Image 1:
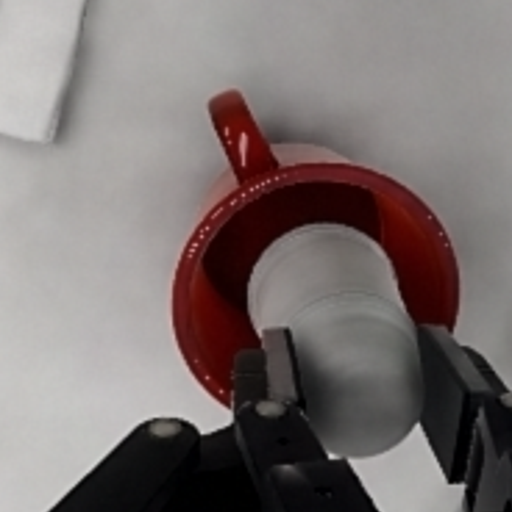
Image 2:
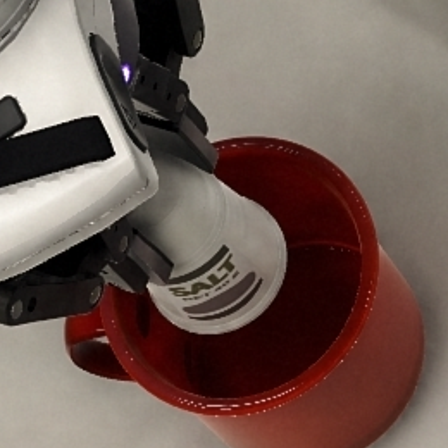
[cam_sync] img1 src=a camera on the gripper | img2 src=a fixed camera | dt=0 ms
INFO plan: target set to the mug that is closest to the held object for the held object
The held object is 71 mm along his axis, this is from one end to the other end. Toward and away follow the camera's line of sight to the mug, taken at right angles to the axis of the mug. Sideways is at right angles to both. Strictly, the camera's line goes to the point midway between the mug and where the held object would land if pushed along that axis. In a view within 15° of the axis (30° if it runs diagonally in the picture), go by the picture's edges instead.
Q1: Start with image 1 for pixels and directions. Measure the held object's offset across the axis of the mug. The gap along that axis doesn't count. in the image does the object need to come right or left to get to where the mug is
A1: left

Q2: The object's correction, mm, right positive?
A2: -2.0 mm

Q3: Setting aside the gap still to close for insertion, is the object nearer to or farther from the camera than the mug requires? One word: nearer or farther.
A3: nearer

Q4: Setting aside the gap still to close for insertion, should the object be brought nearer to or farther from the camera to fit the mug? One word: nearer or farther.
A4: farther
